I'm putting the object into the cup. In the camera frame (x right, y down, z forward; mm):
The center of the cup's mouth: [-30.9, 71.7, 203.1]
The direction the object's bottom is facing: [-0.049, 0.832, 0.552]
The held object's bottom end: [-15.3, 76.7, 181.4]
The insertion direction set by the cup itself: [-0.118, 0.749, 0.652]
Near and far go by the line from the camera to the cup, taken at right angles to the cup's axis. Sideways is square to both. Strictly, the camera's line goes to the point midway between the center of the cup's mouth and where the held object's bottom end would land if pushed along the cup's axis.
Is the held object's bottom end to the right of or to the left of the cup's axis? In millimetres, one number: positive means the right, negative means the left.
13.9
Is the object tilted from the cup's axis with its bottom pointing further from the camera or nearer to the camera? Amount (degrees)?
Nearer, 8°
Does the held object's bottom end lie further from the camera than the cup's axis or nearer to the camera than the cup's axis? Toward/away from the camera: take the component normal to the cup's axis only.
Nearer
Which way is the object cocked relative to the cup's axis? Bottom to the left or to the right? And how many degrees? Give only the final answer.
Right, 4°
